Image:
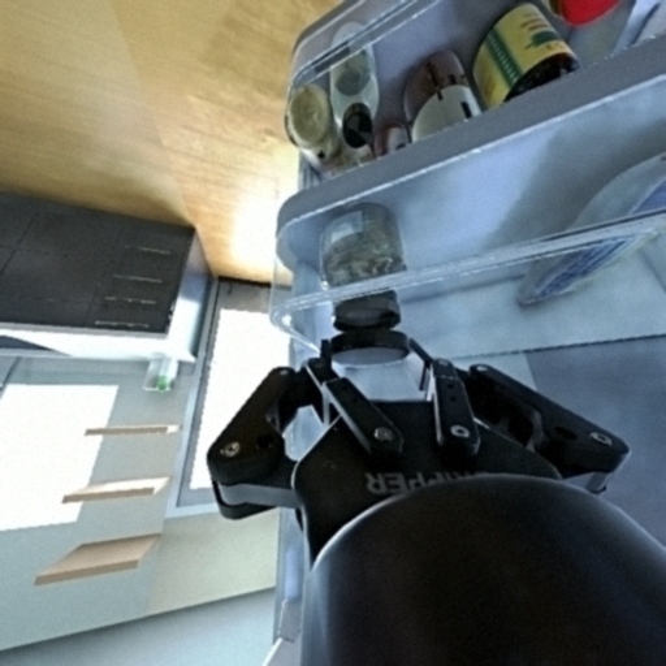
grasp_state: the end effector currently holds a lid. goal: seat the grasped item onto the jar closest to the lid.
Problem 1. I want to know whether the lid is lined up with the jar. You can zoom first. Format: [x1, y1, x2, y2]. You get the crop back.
[280, 280, 420, 420]
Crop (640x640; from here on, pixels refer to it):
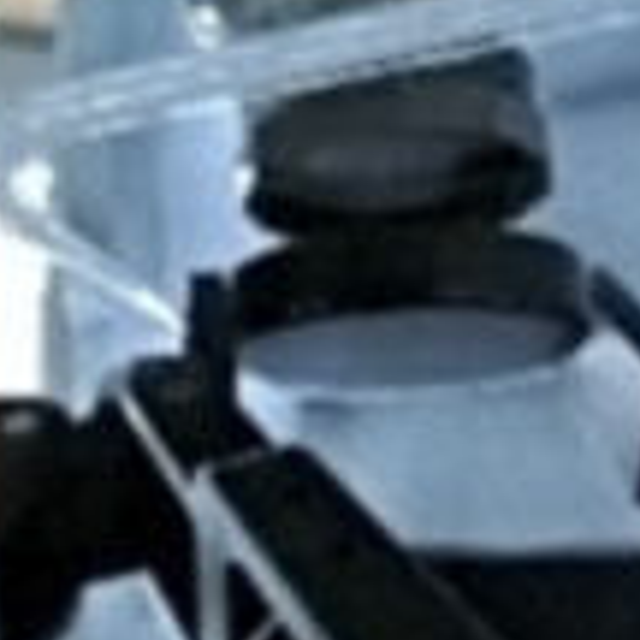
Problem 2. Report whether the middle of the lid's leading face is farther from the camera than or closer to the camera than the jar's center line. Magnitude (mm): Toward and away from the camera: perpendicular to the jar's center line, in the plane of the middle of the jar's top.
Unclear from this view: probably between 1.0 mm closer and 10.0 mm farther. A closer look or another angle would help.
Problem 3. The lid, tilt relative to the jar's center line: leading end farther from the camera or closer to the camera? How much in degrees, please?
Closer, 1°
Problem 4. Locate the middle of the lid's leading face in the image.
(399, 285)
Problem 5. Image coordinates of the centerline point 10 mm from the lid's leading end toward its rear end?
(403, 344)
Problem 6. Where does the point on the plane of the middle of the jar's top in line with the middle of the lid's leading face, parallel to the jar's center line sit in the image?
(393, 204)
